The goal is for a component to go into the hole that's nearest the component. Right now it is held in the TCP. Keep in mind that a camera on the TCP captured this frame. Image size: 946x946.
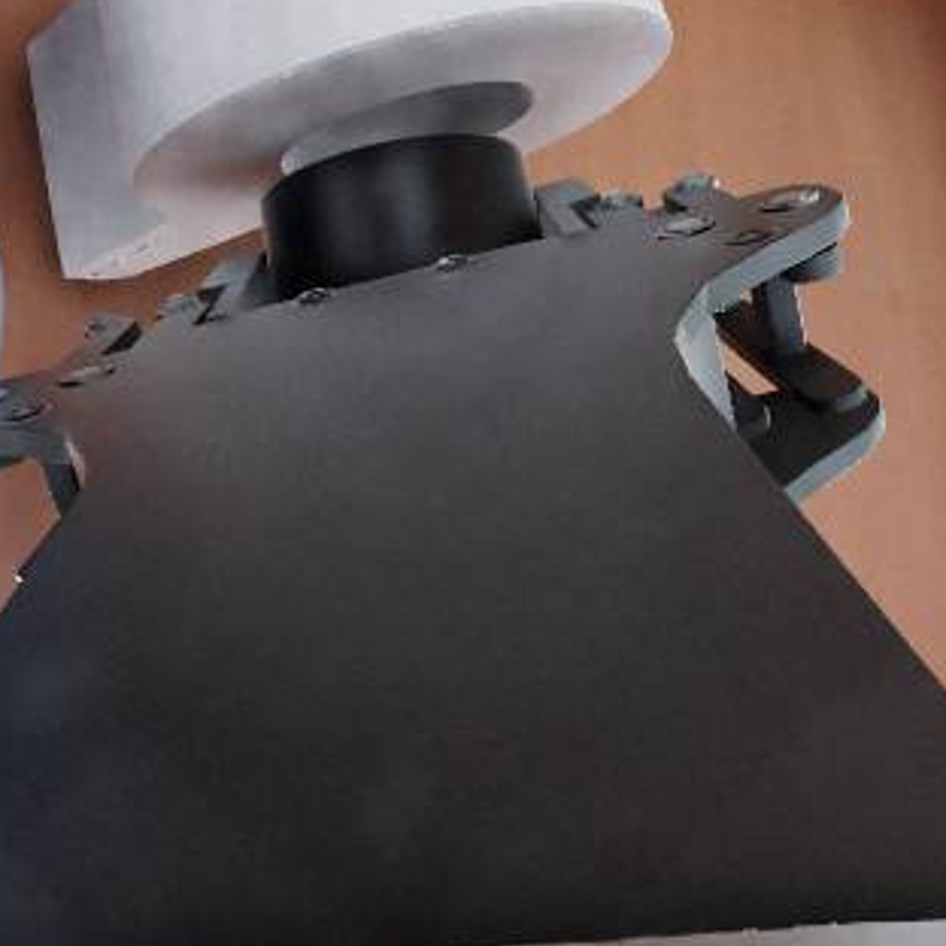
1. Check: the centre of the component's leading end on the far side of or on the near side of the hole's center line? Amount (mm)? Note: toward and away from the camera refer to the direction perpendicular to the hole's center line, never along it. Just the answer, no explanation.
4 mm to the near side
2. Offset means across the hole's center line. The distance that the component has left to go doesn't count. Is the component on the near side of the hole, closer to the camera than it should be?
Yes
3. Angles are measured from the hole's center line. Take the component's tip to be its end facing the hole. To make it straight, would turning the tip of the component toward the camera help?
Yes
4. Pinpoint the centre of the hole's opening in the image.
[409, 135]
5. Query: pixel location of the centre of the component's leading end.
[391, 182]
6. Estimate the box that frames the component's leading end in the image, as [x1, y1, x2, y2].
[258, 130, 521, 225]
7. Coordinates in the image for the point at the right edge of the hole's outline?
[535, 98]
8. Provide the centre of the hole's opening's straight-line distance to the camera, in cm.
17.8 cm
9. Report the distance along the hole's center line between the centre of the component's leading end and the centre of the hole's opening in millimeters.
8 mm
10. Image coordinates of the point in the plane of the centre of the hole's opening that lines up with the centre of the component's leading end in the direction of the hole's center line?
[378, 138]
